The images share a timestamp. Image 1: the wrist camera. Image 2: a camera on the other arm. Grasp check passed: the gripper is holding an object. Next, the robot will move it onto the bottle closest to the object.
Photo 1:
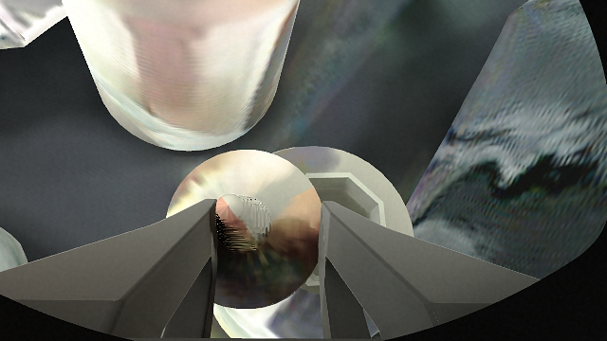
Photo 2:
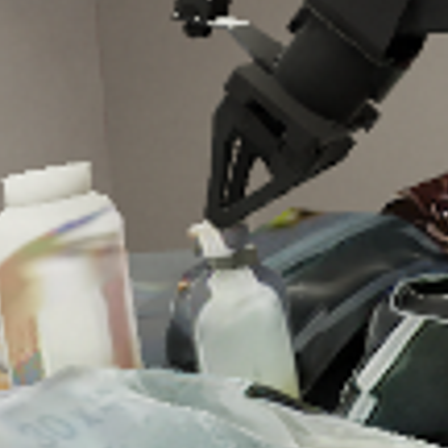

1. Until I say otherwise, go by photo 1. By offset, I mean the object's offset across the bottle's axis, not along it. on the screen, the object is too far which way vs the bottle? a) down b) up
a
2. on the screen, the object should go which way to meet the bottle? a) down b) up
b
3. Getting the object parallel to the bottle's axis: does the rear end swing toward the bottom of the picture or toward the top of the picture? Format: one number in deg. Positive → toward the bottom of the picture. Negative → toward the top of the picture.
-4
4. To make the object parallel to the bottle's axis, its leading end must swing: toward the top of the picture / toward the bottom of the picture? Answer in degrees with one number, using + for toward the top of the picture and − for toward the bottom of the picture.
-4
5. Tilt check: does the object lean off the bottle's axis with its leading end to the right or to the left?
Right
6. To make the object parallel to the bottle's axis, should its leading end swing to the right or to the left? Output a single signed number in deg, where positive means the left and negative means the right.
10
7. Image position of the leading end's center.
(250,233)
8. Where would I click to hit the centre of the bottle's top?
(332,225)
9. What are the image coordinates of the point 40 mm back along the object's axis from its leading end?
(229,206)
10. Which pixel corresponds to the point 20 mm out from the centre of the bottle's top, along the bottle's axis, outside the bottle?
(350,207)
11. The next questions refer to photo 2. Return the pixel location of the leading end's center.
(220,247)
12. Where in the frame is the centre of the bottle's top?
(232,248)
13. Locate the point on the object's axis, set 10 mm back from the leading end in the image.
(218,232)
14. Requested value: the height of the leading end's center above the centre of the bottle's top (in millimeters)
4.8 mm
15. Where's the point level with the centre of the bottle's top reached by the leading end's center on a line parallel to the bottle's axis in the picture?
(221,254)
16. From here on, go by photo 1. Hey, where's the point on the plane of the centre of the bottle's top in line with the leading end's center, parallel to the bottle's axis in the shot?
(249,237)
